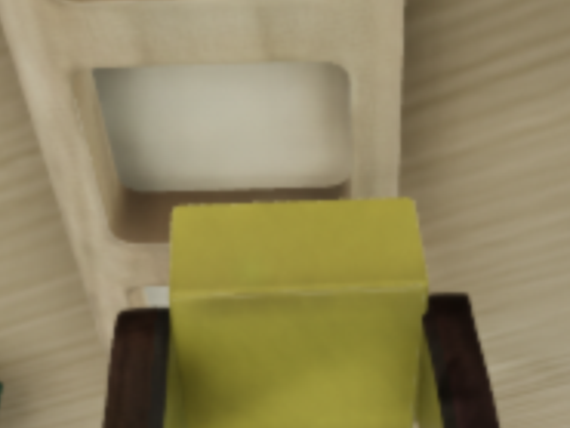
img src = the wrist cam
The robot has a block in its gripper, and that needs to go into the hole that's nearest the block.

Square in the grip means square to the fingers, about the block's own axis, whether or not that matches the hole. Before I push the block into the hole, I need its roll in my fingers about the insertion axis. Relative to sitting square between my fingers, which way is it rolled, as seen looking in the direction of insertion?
Clockwise
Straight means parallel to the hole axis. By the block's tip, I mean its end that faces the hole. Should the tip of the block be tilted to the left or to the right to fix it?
The tip should be tilted to the right.
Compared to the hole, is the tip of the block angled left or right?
Left.
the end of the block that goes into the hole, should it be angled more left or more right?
right
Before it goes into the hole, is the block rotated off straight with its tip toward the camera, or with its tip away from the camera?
It's rotated with its tip away from the camera.
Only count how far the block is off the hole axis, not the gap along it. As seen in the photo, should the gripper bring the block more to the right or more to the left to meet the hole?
It should bring it more to the left.
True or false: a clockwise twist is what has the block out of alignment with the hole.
True
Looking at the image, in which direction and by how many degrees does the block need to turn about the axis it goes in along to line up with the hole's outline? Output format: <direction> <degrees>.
counterclockwise 2
